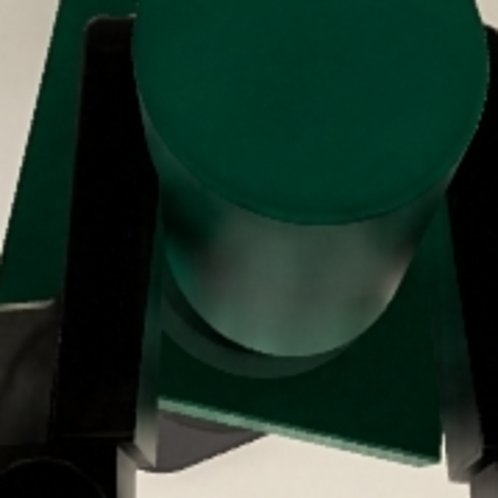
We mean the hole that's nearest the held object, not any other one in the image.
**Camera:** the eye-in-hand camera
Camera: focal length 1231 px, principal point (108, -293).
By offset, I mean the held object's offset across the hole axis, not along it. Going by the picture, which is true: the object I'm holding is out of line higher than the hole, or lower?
lower
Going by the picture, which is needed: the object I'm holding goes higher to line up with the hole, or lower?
higher
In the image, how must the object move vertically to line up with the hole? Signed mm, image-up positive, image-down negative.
+4.7 mm
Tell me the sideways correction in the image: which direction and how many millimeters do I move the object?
Left, 2.5 mm
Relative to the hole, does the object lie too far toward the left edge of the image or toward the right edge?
It lies too far toward the right edge.
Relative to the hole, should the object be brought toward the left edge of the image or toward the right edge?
It should be brought toward the left edge.
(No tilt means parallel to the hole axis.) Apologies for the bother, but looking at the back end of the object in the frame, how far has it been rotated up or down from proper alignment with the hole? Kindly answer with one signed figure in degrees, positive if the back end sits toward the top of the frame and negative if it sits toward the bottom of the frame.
+4°
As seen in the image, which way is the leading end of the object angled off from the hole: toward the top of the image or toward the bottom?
bottom
